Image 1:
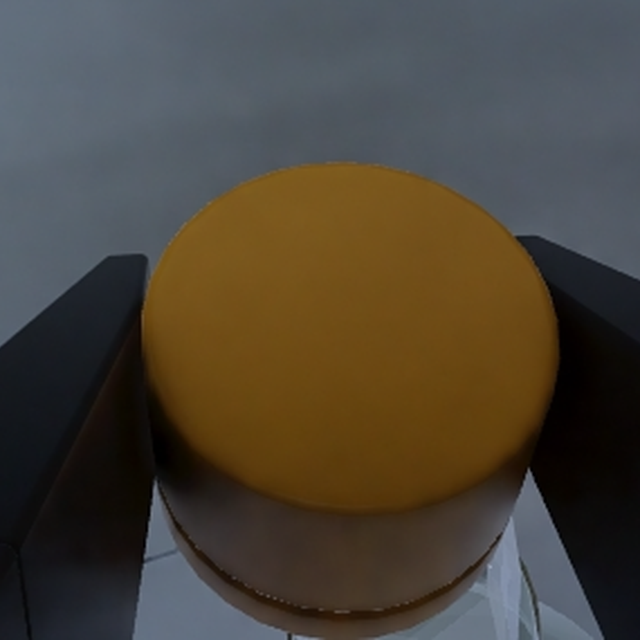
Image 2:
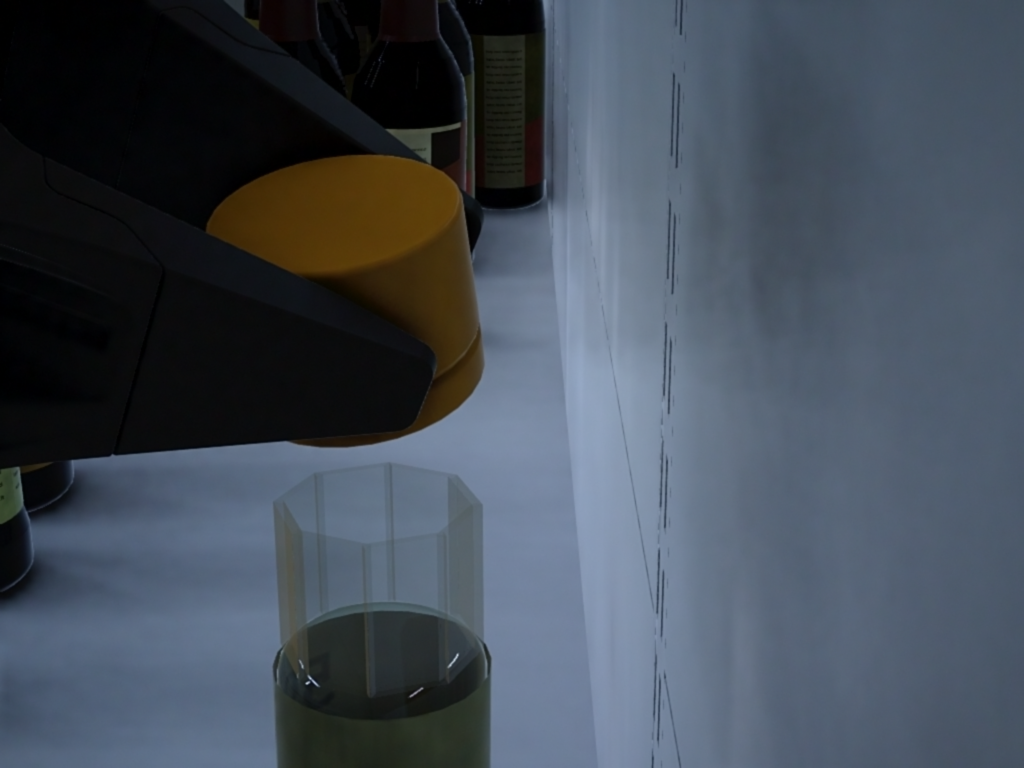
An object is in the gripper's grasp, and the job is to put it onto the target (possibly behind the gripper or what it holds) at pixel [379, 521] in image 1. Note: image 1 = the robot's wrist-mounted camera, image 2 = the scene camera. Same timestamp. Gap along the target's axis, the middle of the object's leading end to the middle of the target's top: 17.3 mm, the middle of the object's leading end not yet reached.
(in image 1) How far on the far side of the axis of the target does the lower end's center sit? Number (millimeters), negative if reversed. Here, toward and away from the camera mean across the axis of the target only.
-1.7

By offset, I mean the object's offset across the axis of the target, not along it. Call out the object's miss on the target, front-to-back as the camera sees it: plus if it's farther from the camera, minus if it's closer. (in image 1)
-1.7 mm

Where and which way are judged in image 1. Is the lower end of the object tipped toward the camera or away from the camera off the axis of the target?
Away

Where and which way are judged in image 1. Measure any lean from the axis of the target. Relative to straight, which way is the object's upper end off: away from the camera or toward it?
Its upper end is off toward the camera.

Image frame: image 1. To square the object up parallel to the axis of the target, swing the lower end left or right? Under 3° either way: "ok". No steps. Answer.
Right

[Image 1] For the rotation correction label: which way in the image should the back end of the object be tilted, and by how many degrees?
Left, 12°
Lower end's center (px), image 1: x=331, y=462
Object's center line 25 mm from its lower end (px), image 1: x=347, y=317
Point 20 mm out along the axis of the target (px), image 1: x=346, y=424
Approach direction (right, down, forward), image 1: [0.27, 0.69, 0.67]
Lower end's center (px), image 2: x=361, y=377
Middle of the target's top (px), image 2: x=376, y=503
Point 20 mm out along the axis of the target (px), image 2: x=372, y=365
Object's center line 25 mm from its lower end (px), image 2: x=331, y=212
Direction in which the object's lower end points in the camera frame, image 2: [0.10, 0.84, 0.54]
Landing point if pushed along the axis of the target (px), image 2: x=365, y=495
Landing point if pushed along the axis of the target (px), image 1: x=361, y=542
